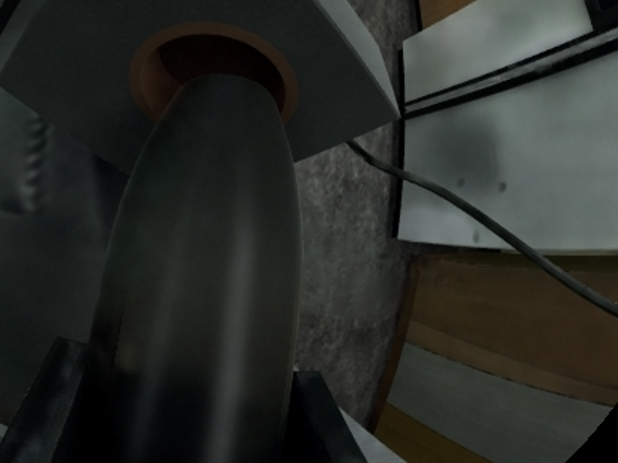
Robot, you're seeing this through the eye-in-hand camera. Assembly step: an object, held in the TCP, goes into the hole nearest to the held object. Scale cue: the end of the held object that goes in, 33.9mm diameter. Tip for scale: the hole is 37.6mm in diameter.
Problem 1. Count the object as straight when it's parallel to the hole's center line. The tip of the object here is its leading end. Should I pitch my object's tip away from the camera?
Yes.
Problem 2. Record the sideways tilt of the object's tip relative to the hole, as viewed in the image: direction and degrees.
Left, 1.9°
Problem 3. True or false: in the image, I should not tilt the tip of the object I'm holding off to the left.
True
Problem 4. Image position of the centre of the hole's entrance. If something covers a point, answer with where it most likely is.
[211, 95]
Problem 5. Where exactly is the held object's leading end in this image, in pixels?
[226, 101]
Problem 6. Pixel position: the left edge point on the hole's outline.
[139, 81]
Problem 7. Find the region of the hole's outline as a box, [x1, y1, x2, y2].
[140, 33, 285, 141]
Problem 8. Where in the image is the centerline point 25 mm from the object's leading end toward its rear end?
[213, 196]
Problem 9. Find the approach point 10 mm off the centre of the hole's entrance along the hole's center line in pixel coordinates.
[205, 124]
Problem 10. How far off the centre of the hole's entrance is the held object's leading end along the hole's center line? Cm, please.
0.2 cm
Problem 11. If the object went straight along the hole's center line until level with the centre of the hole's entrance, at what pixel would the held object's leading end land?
[227, 97]
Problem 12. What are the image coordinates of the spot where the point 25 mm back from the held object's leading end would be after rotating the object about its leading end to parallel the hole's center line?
[211, 188]
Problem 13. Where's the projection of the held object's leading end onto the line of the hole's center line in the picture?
[210, 99]
